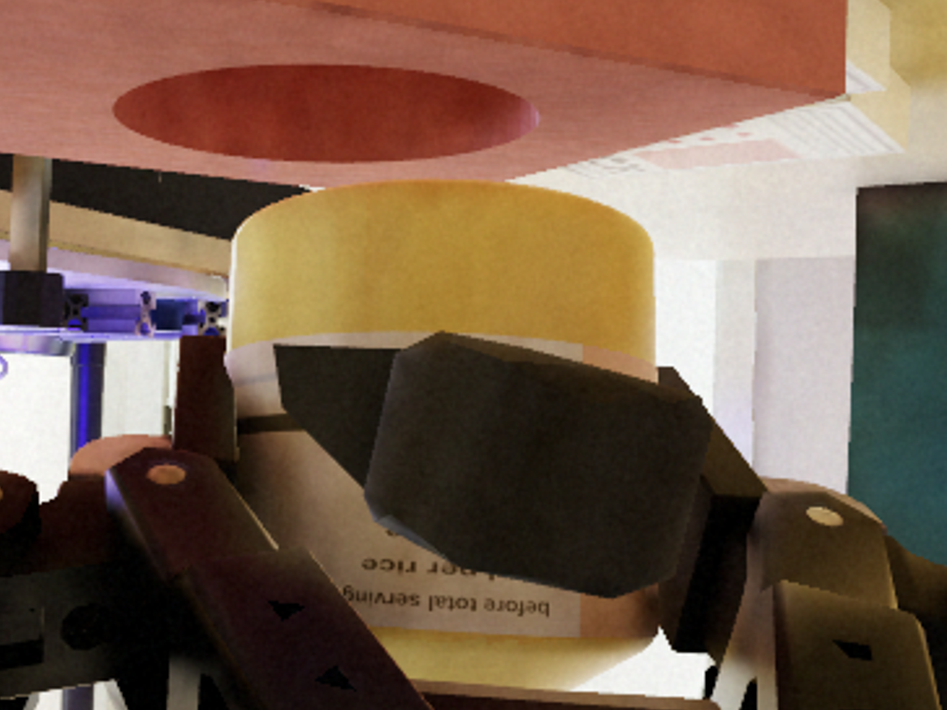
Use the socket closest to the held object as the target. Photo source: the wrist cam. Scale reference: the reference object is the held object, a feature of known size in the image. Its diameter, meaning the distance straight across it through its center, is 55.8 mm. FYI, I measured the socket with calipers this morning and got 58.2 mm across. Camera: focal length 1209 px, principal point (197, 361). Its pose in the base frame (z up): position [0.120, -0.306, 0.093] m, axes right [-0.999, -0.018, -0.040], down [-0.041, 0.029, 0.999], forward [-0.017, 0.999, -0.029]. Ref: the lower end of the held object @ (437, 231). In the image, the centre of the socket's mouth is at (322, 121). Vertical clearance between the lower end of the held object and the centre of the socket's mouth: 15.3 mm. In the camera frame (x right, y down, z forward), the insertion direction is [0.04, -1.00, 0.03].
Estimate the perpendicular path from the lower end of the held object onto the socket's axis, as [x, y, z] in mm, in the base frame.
[15.3, 5.1, 0.0]
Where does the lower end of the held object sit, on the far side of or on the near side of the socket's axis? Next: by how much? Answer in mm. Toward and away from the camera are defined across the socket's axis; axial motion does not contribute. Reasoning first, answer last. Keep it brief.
Leading end at (437, 231), socket at (322, 121)
Gap along the axis ≈ 15.3 mm
Pushed straight in, it lands at (441, 118)
Its miss has a component of 4.5 px to the near side
Scale that way ≈ 1.7 px/mm
Offset = 4.5 / 1.7 = 2.6 mm
=> 2.6 mm to the near side
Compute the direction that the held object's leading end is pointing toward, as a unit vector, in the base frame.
[-0.02, 0.12, -0.99]
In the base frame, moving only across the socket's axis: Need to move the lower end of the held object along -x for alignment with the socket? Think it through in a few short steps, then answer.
Move right ≈ -15.9 mm, along [-0.99, -0.16, 0.00]
Move to the far side ≈ 2.6 mm, along [-0.16, 0.99, 0.00]
x: -15.9 × -0.99 + 2.6 × -0.16 = 15.3 mm
=> no
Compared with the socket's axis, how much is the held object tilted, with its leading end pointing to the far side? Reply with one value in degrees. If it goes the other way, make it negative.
+7
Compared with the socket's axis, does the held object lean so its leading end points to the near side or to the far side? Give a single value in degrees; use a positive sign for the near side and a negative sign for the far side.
-7
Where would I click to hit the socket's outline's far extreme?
(329, 163)
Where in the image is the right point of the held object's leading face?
(642, 235)
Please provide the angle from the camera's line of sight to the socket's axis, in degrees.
77
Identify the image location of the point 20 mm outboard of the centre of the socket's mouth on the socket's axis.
(317, 265)
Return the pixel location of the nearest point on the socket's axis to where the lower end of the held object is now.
(318, 231)
